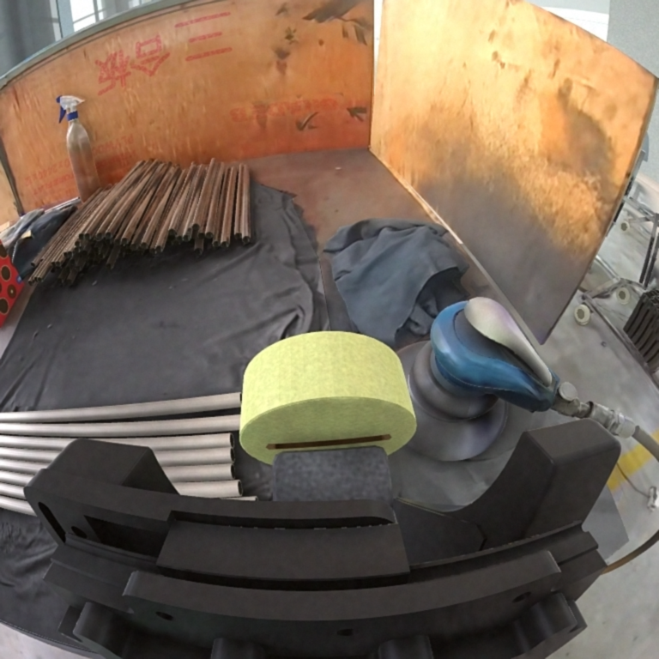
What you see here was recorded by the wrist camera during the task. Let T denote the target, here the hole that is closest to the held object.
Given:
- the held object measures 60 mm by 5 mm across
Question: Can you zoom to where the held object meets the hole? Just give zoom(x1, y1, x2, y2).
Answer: zoom(220, 340, 450, 570)
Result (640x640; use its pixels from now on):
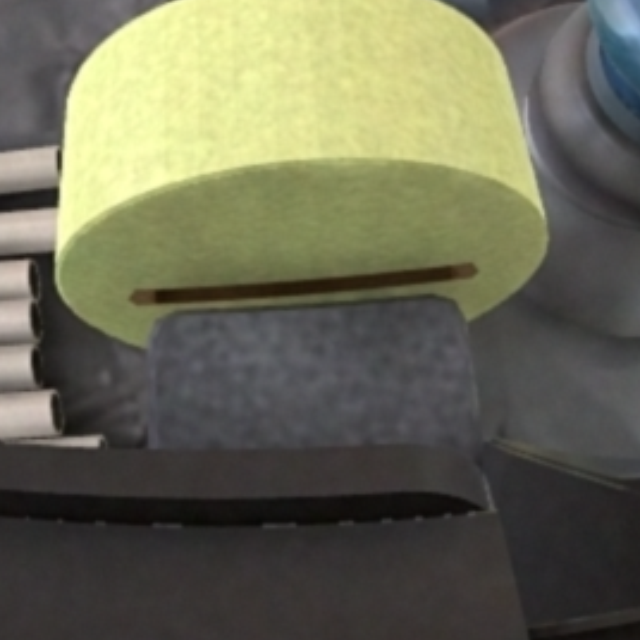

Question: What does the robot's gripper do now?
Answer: Tilt the held object's tail end 5° closer to the camera, pivoting on its leading end. Shift the held object 6 mm farther from the camera. Then push it straight in.

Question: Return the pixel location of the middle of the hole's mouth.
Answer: (304, 287)

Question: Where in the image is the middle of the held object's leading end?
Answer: (305, 303)

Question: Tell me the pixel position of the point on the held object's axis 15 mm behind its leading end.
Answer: (311, 379)

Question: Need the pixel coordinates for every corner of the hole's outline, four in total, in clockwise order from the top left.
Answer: (146, 290), (462, 264), (457, 279), (152, 303)

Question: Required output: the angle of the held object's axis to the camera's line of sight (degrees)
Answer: 73

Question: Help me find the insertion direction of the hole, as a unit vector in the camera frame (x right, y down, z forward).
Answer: [-0.08, -0.73, 0.68]

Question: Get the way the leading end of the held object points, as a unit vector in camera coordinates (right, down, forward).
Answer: [-0.07, -0.79, 0.61]

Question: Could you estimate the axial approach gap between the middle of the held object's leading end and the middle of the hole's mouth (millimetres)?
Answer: 6

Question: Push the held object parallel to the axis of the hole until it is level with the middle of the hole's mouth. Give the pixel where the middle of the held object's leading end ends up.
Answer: (303, 275)

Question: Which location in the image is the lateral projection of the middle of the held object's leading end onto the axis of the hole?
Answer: (307, 314)
